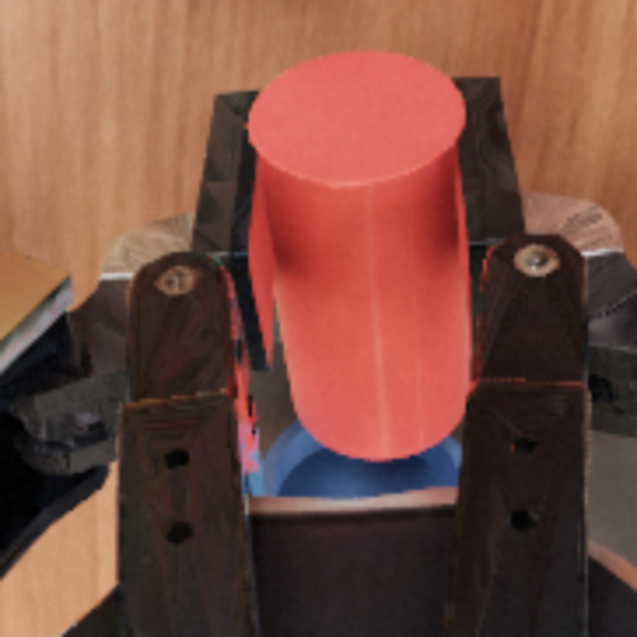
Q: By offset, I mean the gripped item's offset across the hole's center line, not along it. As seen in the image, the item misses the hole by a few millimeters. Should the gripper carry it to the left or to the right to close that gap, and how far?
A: To the left, 1.0 mm
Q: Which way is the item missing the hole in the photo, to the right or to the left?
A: It's missing it to the right.
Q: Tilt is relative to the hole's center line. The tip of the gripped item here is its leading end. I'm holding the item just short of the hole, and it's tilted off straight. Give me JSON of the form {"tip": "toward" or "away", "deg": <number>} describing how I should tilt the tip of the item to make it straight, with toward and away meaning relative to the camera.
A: {"tip": "away", "deg": 6}
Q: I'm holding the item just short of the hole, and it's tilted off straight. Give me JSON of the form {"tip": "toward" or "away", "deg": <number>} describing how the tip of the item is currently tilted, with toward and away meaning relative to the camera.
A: {"tip": "toward", "deg": 6}
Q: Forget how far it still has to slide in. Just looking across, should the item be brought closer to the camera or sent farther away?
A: closer
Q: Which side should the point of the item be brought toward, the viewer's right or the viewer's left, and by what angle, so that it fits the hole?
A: The viewer's left, 6°
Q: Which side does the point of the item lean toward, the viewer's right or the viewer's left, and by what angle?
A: The viewer's right, 6°
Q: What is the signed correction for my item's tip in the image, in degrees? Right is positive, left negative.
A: -6°
